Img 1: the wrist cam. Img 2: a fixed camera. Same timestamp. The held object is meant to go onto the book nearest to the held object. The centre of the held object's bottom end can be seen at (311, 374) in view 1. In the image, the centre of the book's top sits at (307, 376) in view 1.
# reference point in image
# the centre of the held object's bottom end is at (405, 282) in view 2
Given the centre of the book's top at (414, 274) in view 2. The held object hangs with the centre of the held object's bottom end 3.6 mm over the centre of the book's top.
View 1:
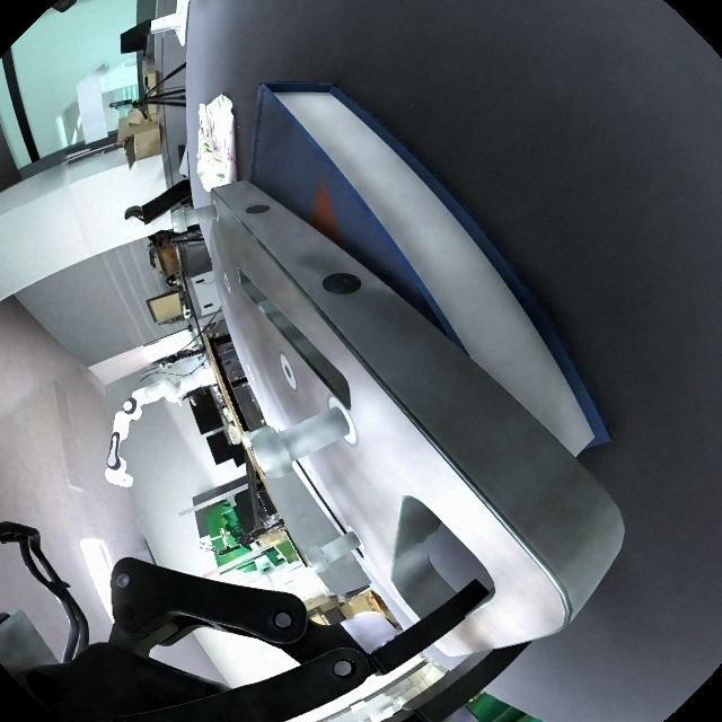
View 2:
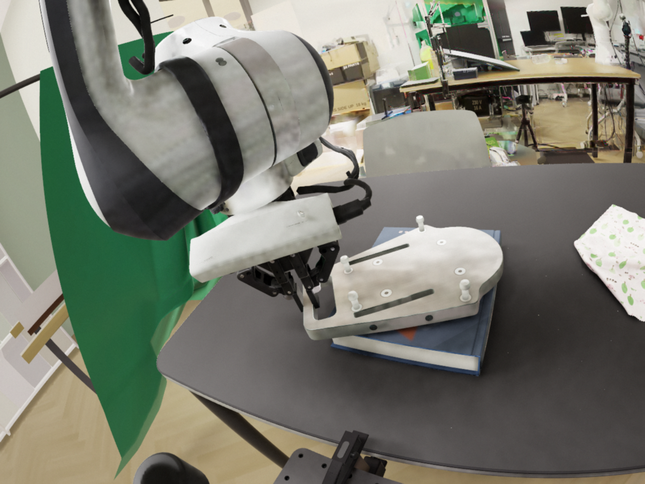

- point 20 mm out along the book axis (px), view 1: (276, 389)
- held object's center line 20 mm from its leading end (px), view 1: (276, 389)
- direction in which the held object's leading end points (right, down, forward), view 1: [0.83, -0.35, 0.42]
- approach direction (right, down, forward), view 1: [0.83, -0.34, 0.43]
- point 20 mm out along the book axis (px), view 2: (412, 264)
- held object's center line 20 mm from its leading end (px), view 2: (403, 271)
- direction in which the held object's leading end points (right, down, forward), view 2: [0.31, 0.81, 0.49]
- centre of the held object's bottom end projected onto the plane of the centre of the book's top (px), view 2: (405, 284)
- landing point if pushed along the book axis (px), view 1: (318, 371)

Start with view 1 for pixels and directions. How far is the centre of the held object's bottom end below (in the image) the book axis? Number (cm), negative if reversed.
0.0

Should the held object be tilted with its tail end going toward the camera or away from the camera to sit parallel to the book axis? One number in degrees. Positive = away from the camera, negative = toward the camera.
-1

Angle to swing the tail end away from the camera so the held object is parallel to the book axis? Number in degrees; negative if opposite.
-1

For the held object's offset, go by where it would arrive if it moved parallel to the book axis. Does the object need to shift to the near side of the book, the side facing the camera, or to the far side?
far

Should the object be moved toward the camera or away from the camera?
away from the camera
